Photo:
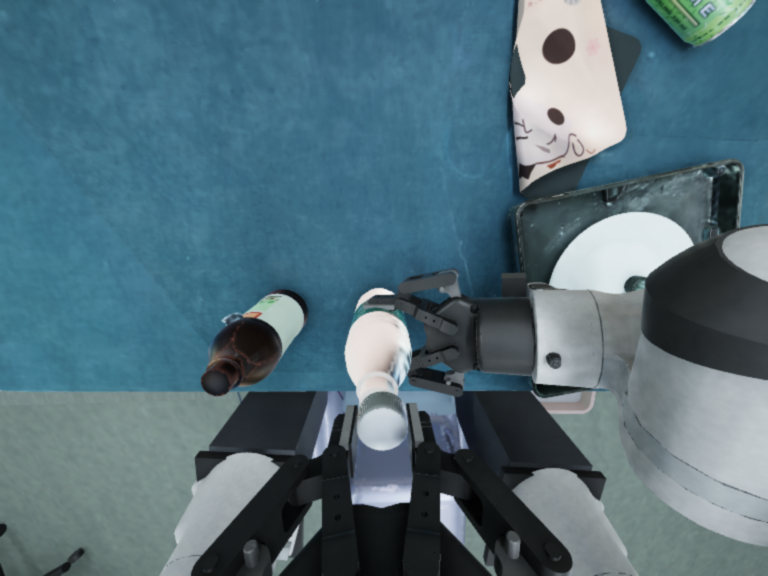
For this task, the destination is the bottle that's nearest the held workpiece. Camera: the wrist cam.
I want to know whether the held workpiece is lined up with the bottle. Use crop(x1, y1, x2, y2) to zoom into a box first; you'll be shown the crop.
crop(330, 340, 430, 440)
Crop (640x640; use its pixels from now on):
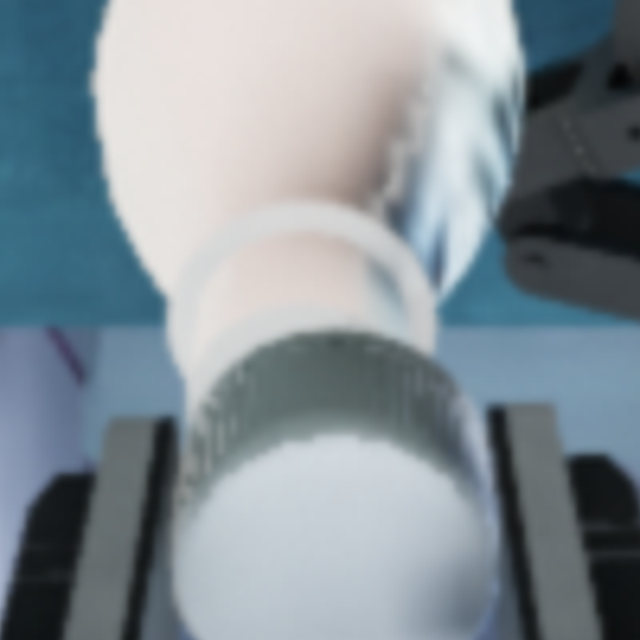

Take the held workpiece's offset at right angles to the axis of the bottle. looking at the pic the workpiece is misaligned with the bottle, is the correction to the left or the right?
to the left

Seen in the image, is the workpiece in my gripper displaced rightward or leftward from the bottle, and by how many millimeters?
Rightward, 4 mm

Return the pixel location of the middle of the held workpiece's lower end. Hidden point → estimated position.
(335, 462)

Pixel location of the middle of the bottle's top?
(300, 404)

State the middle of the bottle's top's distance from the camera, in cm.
23.2 cm

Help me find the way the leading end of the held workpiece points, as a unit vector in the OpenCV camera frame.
[-0.01, -0.23, 0.97]

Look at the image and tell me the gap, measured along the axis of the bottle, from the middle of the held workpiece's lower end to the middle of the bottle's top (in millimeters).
11

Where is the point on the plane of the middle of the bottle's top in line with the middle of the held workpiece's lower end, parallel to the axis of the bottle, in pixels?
(335, 401)

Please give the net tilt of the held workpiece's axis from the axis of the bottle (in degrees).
1
